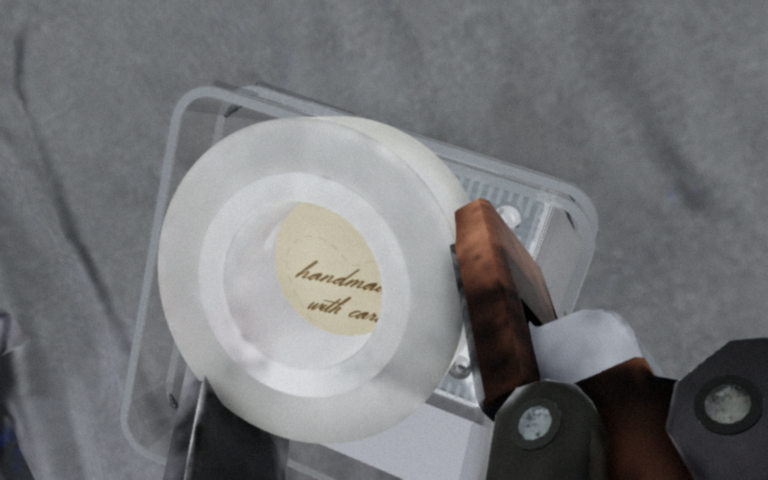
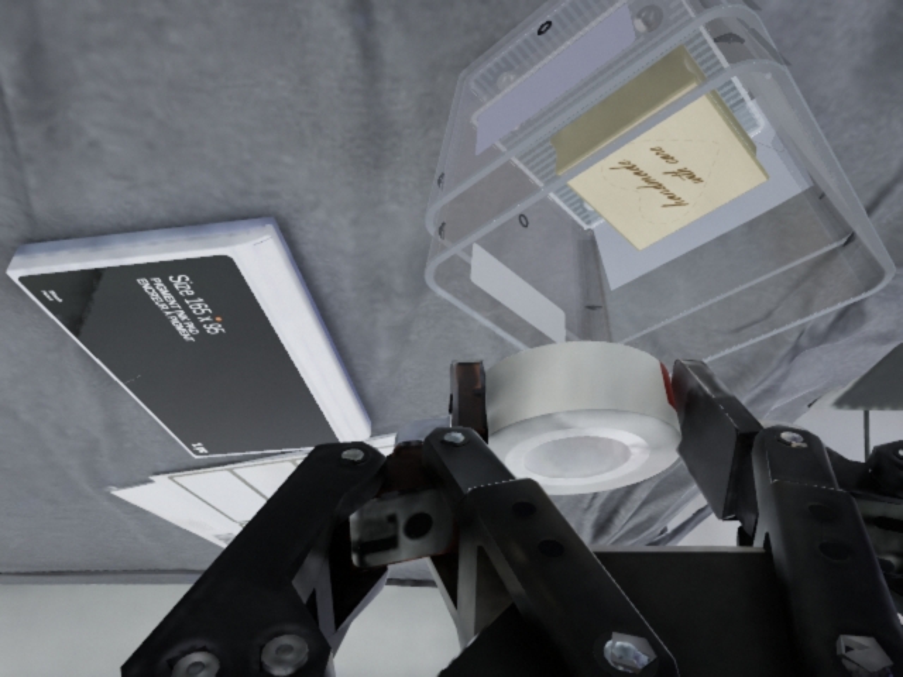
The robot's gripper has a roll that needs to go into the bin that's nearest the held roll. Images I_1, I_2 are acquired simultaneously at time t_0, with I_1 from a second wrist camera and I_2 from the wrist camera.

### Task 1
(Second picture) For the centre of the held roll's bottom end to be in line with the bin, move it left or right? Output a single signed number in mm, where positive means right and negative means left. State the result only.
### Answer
+30.6
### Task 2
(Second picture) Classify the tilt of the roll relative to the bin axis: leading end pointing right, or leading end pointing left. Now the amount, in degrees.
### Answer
Right, 1 deg
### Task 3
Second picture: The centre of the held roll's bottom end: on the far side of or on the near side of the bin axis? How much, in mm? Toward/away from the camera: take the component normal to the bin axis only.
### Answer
Far side, 5.9 mm
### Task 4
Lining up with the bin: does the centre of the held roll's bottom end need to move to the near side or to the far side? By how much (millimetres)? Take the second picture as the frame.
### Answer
Near side, 5.9 mm
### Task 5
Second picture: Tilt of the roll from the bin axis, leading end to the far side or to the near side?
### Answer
Near side
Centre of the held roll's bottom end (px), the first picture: (342, 263)
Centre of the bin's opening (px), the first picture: (325, 343)
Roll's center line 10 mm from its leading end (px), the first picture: (321, 275)
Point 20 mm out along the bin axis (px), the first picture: (289, 376)
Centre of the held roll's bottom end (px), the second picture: (568, 393)
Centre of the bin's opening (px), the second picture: (661, 278)
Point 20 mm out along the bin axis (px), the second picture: (676, 336)
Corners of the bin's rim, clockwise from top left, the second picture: (421, 275), (763, 56), (893, 282), (605, 400)
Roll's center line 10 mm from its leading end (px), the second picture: (572, 426)
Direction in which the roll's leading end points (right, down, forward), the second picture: [-0.01, -0.83, 0.55]
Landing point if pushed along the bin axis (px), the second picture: (556, 312)
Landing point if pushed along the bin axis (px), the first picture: (387, 233)
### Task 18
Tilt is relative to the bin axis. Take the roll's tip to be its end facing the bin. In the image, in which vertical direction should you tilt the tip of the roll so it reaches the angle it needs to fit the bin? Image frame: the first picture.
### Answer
Up
